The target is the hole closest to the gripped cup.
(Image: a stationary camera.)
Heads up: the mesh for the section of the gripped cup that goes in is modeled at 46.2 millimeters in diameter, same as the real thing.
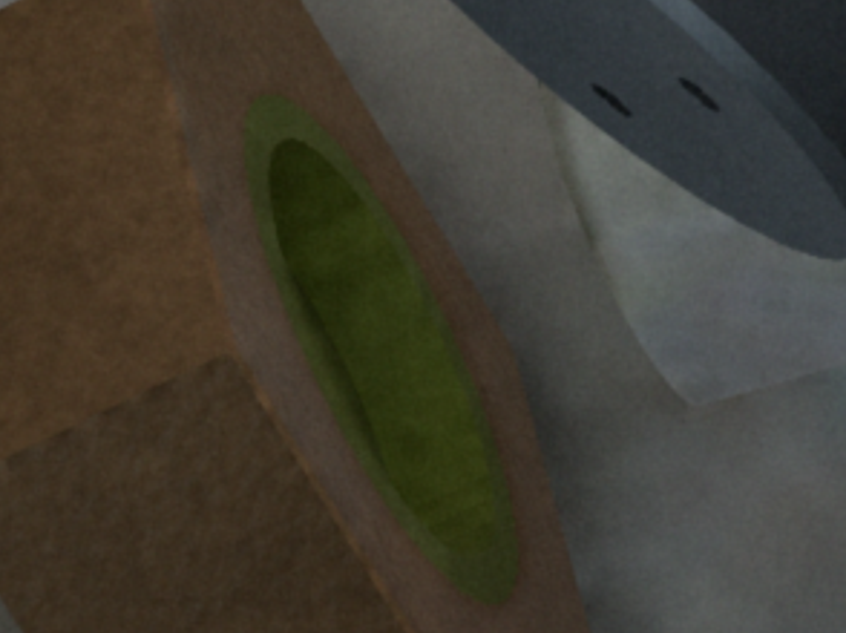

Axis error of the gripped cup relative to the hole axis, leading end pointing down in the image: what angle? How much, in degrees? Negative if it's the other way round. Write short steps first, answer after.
Leading end at [620, 221]
10 mm back along its center line: [703, 186]
If it were straight, that would be at [701, 182]
The difference has a component of 3.9 px down in the image
At about 9.21 px/mm, that's 3.9 / 9.21 = 0.4 mm
Its tail end leans asin(0.4 / 10) = 2° that way, so its leading end points up in the image
=> -2

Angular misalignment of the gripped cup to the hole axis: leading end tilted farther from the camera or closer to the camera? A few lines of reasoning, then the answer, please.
If it were straight, the gripped cup would be seen about 77° from end-on
It's seen about 79° from end-on
Its tail end leans 79 - 77 = 2° farther from the camera, so its leading end points closer to the camera
=> Closer

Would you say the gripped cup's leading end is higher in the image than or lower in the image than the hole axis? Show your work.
Leading end at [620, 221], hole at [382, 347]
Gap along the axis ≈ 29.5 mm
Pushed straight in, it lands at [383, 334]
Its miss has a component of 12.0 px up in the image
Scale that way ≈ 9.13 px/mm
Offset = 12.0 / 9.13 = 1.3 mm
=> Higher

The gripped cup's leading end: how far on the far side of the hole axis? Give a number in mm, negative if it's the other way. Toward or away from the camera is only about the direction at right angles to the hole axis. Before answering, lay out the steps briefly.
Leading end at [620, 221], hole at [382, 347]
Gap along the axis ≈ 29.5 mm
Pushed straight in, it lands at [383, 334]
Its miss has a component of 6.6 px farther from the camera
Scale that way ≈ 2.32 px/mm
Offset = 6.6 / 2.32 = 2.8 mm
=> 2.8

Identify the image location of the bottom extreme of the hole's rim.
[482, 557]

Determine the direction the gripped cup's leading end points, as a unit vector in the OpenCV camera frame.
[-0.90, 0.38, 0.21]

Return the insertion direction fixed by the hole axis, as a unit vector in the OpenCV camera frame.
[-0.88, 0.41, 0.25]
